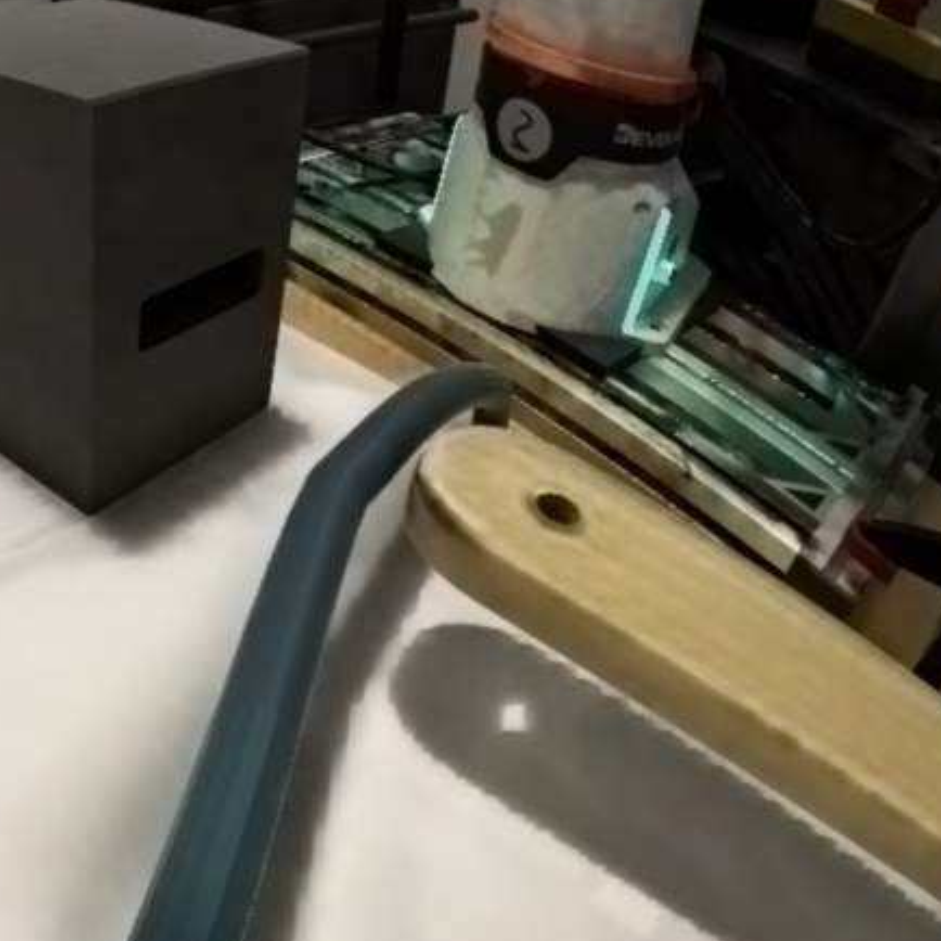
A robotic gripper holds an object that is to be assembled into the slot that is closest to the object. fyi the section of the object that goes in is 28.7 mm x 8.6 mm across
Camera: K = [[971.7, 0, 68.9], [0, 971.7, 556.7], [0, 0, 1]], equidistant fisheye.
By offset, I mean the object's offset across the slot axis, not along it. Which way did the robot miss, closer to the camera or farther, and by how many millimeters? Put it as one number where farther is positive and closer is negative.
-7.0 mm

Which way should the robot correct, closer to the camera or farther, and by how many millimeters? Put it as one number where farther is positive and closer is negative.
+7.0 mm

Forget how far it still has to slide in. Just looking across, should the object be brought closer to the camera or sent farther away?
farther away

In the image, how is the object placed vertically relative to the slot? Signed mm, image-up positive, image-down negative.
-6.1 mm

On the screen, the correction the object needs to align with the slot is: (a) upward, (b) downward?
(a) upward

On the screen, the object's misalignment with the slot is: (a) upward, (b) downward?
(b) downward

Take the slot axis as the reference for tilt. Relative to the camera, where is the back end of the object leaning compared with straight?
Away from the camera
